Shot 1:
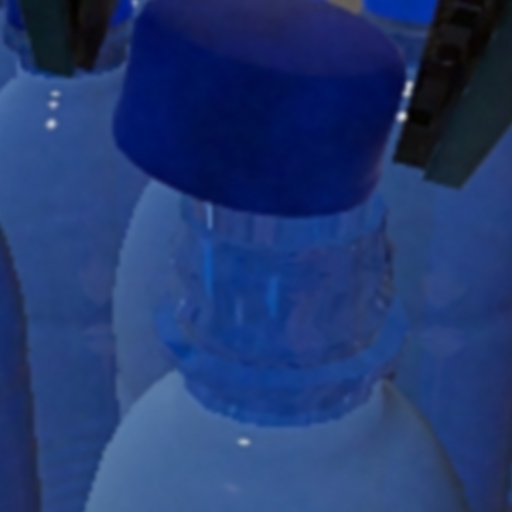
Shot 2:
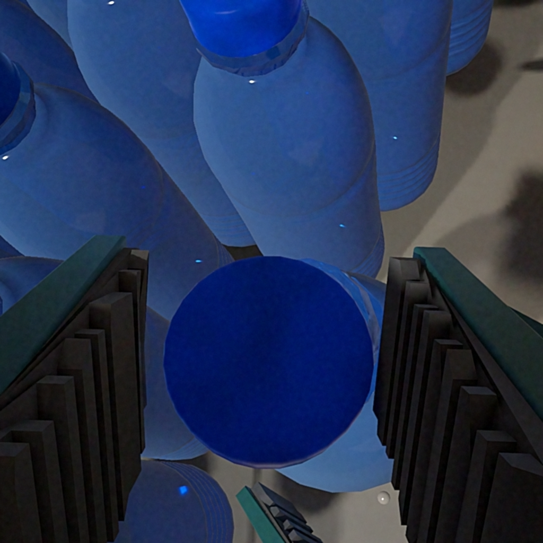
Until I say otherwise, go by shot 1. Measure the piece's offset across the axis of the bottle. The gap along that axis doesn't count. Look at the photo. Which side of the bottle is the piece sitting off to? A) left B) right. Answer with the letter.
A
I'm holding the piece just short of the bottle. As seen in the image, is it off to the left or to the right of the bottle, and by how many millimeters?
To the left, 4 mm
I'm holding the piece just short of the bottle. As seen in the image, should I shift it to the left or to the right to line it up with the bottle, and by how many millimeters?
To the right, 4 mm
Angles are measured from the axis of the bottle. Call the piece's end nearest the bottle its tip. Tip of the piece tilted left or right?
Left
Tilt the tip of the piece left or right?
Right
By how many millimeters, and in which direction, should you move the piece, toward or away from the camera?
10 mm away from the camera
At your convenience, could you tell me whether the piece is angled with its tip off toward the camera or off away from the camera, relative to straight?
Away
